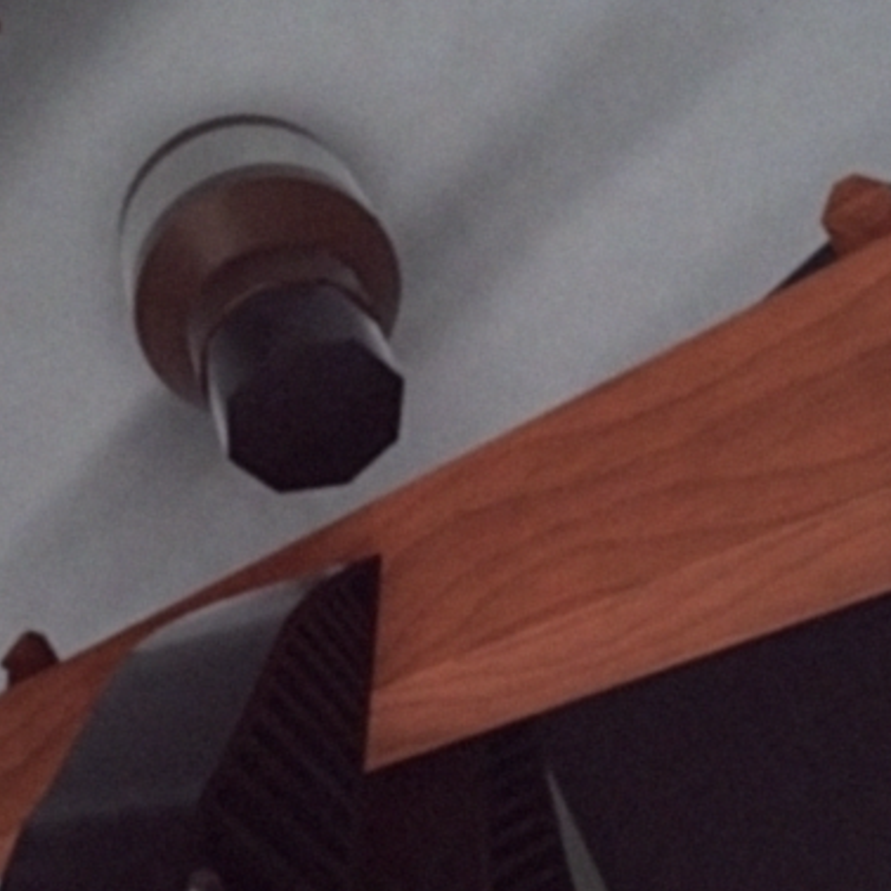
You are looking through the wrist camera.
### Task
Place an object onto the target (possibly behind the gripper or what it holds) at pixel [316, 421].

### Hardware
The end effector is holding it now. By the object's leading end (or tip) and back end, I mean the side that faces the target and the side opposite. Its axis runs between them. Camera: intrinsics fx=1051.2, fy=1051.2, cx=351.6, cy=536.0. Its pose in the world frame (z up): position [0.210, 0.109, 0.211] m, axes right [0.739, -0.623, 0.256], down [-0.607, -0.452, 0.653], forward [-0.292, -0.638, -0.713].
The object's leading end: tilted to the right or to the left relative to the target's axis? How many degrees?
14° right

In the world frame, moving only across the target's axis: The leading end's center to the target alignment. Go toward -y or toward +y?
-y

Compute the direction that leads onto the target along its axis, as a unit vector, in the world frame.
[0.00, 0.00, -1.00]

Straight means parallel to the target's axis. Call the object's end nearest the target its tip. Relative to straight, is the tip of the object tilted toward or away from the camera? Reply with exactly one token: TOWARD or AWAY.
TOWARD

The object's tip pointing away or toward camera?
toward

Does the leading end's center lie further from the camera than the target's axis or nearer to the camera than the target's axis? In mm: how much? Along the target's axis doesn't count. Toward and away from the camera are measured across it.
10 mm nearer

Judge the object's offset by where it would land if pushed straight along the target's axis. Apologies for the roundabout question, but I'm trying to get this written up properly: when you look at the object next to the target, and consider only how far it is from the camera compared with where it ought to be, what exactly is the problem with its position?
It's too close to the camera

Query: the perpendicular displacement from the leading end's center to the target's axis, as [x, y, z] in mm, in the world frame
[-4.9, -8.6, 0.0]

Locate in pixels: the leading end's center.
(341, 464)

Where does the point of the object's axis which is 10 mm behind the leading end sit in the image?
(346, 523)

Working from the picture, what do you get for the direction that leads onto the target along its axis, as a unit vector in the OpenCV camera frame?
[-0.26, -0.65, 0.71]

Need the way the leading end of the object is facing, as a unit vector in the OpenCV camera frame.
[-0.08, -0.85, 0.52]

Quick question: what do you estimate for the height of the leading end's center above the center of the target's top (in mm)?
24

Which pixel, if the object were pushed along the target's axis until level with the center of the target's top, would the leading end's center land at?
(303, 373)

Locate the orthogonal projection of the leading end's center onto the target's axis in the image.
(353, 514)
